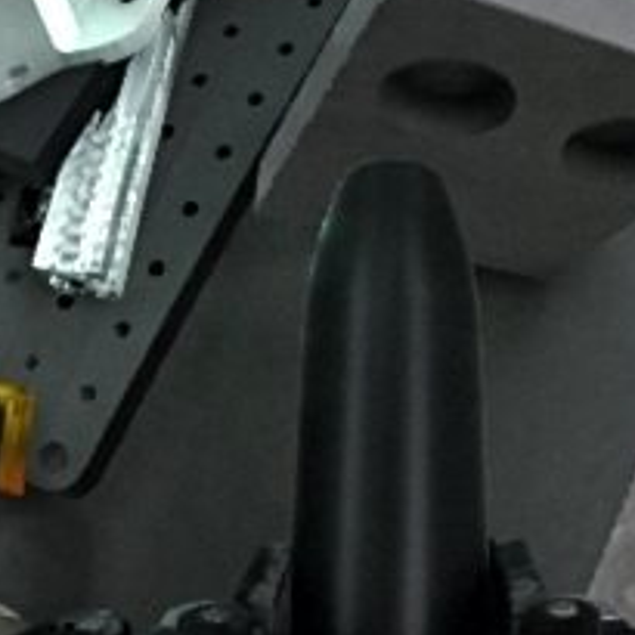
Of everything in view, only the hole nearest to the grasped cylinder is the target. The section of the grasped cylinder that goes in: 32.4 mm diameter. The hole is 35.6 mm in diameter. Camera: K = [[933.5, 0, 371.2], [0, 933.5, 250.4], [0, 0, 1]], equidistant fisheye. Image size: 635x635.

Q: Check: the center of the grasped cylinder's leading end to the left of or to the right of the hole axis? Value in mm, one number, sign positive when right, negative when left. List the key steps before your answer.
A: Leading end at (392, 185), hole at (446, 100)
Gap along the axis ≈ 25.3 mm
Pushed straight in, it lands at (398, 96)
Its miss has a component of 47.8 px left
Scale that way ≈ 4.01 px/mm
Offset = 47.8 / 4.01 = 11.9 mm
Final answer: -11.9
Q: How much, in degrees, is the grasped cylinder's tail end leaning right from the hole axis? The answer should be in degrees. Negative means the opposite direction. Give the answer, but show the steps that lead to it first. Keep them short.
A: Leading end at (392, 185)
50 mm back along its center line: (391, 384)
If it were straight, that would be at (377, 389)
The difference has a component of 14.1 px right
At about 4.7 px/mm, that's 14.1 / 4.7 = 3.0 mm
Its tail end leans asin(3.0 / 50) = 3° that way, so its leading end points left
Final answer: 3
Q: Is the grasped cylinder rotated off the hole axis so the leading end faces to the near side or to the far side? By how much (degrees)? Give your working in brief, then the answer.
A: If it were straight, the grasped cylinder would be seen about 61° from end-on
It's seen about 57° from end-on
Its tail end leans 61 - 57 = 4° to the near side, so its leading end points to the far side
Final answer: far side, 4°
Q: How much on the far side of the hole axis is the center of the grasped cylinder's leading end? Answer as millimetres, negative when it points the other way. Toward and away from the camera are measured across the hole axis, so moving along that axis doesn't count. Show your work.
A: Leading end at (392, 185), hole at (446, 100)
Gap along the axis ≈ 25.3 mm
Pushed straight in, it lands at (398, 96)
Its miss has a component of 1.3 px to the near side
Scale that way ≈ 2.25 px/mm
Offset = 1.3 / 2.25 = 0.6 mm
Final answer: -0.6
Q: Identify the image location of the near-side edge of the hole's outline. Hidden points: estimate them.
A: (450, 57)
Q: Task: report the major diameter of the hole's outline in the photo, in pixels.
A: 142 px
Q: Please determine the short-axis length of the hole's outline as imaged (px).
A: 80 px
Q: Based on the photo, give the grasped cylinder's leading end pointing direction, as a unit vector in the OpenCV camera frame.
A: [0.01, -0.87, 0.49]
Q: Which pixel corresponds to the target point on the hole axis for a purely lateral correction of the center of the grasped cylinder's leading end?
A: (442, 189)
